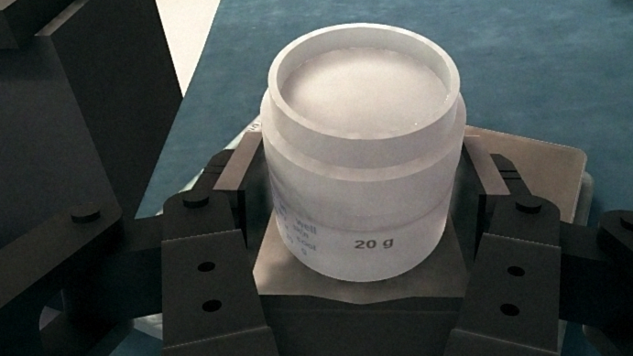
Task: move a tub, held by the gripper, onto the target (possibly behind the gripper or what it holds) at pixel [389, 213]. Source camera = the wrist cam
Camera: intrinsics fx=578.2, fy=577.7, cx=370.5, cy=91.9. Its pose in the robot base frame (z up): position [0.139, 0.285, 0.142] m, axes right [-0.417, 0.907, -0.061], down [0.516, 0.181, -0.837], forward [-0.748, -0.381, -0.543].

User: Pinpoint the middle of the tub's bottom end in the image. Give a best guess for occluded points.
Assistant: [361, 211]
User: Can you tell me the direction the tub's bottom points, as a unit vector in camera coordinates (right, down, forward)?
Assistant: [-0.03, 0.78, 0.63]
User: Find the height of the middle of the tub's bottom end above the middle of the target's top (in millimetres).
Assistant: 6.4 mm
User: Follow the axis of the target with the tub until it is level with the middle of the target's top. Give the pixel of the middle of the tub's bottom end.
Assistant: [362, 227]
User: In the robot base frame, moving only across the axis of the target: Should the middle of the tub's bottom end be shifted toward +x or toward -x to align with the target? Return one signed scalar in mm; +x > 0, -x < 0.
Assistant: -8.2
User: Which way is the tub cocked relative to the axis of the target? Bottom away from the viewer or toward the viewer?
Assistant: Away
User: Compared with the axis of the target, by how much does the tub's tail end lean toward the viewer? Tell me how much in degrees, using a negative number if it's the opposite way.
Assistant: 6
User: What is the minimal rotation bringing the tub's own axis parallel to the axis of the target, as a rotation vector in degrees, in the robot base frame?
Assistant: [7, -3, 0]
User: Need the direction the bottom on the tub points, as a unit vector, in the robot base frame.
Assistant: [-0.06, -0.12, -0.99]
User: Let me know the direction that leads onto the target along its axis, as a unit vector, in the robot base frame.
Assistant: [0.00, 0.00, -1.00]
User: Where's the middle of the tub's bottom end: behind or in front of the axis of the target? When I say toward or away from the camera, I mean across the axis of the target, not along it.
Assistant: In front
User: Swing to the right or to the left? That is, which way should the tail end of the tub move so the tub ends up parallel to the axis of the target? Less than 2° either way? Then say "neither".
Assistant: Left
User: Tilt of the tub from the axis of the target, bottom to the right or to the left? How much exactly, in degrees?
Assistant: Left, 5°
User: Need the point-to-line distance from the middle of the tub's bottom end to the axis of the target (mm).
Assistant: 9.5 mm
